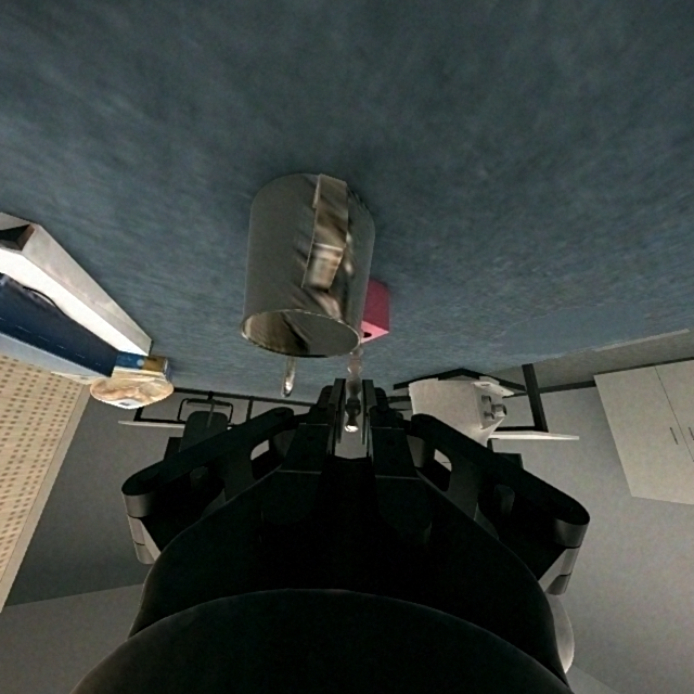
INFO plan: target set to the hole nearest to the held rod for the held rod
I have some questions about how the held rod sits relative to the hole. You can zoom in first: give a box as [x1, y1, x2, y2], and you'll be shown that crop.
[300, 280, 410, 390]
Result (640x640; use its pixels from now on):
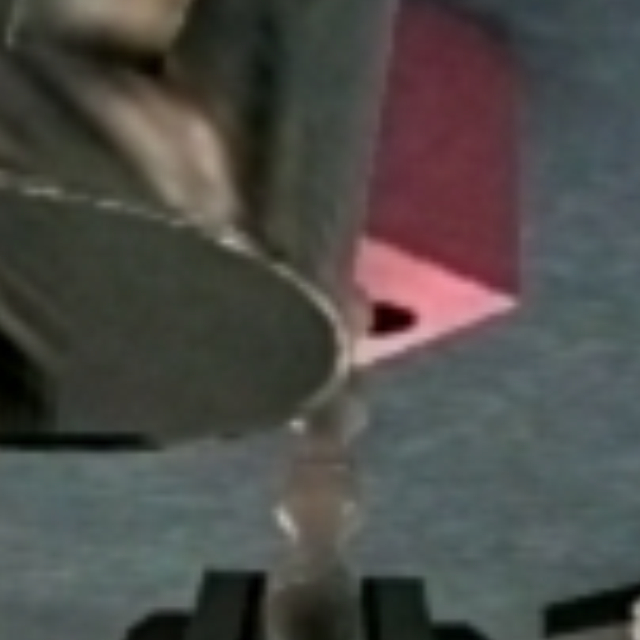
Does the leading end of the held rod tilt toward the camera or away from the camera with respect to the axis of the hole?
away
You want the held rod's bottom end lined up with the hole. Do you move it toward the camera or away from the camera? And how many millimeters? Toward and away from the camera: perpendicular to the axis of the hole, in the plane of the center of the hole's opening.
Can't tell exactly from this view: somewhere between 5.0 mm away and 15.0 mm away. I'd look again from closer, or from another side.
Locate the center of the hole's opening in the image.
x=374, y=320
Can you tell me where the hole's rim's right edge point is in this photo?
x=416, y=320
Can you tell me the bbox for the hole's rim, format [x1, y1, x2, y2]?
[332, 302, 415, 336]
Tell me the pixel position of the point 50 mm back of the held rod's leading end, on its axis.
x=314, y=616
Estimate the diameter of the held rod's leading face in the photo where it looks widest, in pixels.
80 px
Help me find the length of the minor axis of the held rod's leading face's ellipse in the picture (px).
54 px
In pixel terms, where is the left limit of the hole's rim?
x=332, y=319
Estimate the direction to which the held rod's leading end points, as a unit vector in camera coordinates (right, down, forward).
[0.07, -0.77, 0.64]
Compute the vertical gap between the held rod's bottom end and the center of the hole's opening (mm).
2.0 mm
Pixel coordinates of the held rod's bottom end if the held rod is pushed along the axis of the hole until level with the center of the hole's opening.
x=333, y=286
